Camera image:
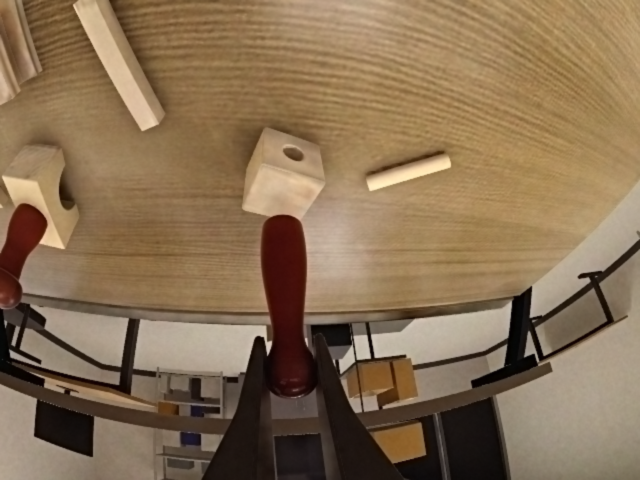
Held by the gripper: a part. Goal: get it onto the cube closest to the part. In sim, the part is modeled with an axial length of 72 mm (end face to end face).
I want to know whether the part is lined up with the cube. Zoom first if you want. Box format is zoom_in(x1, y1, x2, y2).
zoom_in(120, 90, 440, 410)
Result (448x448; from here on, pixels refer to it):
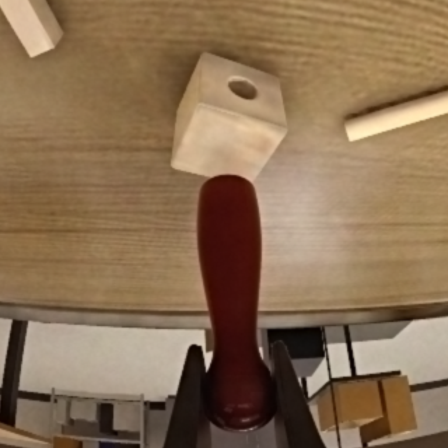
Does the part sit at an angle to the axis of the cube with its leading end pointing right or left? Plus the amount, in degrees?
left, 1 deg
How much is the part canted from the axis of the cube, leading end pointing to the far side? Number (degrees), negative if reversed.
+1
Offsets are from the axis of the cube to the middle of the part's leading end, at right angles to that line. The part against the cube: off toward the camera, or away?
away
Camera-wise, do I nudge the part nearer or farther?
nearer
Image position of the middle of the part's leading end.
(227, 192)
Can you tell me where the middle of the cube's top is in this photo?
(226, 151)
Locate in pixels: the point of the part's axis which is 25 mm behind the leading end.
(229, 261)
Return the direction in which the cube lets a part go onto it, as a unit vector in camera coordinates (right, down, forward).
[-0.09, -0.80, 0.59]
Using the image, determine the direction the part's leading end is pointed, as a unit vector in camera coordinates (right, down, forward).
[-0.10, -0.79, 0.60]
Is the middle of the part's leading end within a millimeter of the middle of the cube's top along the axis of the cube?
no
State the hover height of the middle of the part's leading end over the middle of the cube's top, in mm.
10.5 mm
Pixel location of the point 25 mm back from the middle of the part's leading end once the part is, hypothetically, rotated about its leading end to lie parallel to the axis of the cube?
(228, 261)
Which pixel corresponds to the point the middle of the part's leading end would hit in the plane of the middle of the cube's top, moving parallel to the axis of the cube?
(227, 167)
